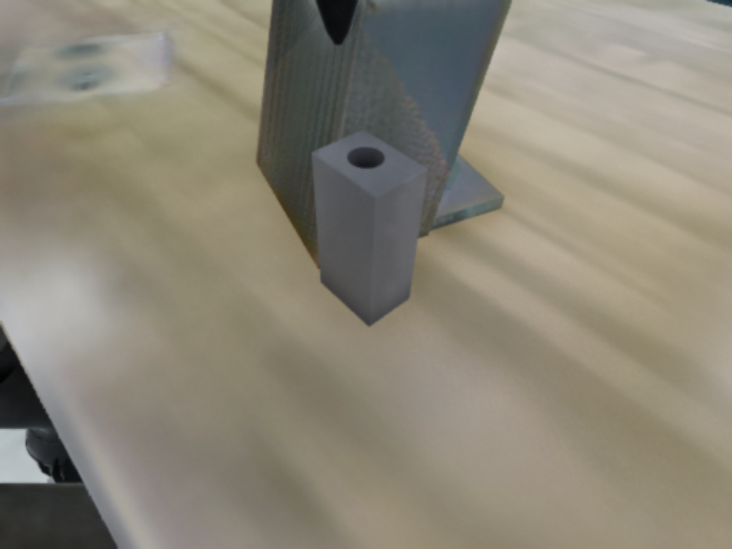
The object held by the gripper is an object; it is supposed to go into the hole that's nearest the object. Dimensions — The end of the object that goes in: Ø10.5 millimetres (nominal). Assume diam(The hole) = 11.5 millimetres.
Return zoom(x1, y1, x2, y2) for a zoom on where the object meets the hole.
zoom(220, 0, 490, 270)
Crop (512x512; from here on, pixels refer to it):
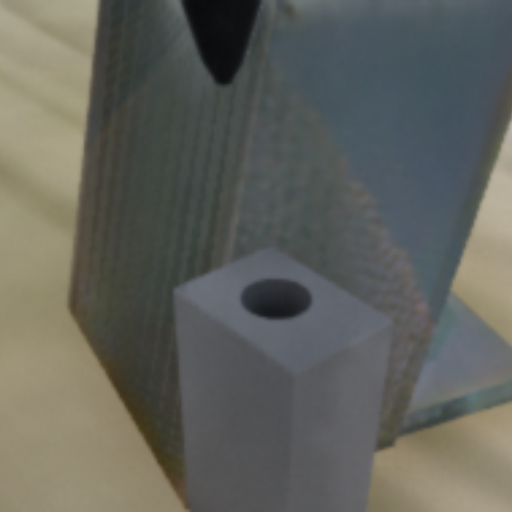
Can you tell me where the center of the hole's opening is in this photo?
(276, 298)
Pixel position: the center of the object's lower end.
(223, 81)
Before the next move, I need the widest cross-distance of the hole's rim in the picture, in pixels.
71 px
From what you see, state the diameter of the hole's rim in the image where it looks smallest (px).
40 px
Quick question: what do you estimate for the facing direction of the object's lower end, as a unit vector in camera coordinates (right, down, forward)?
[-0.02, 0.67, 0.74]
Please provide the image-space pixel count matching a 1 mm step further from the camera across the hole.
3.5
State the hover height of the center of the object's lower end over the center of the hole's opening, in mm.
33.9 mm
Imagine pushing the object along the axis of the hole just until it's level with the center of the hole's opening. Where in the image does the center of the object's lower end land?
(227, 303)
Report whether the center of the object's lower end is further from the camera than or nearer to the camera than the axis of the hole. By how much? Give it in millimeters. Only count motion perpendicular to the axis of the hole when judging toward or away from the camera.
Nearer, 1.6 mm
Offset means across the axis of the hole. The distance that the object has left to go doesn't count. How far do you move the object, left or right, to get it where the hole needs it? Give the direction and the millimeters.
7.7 mm right
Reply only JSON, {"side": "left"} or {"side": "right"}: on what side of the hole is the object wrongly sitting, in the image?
{"side": "left"}
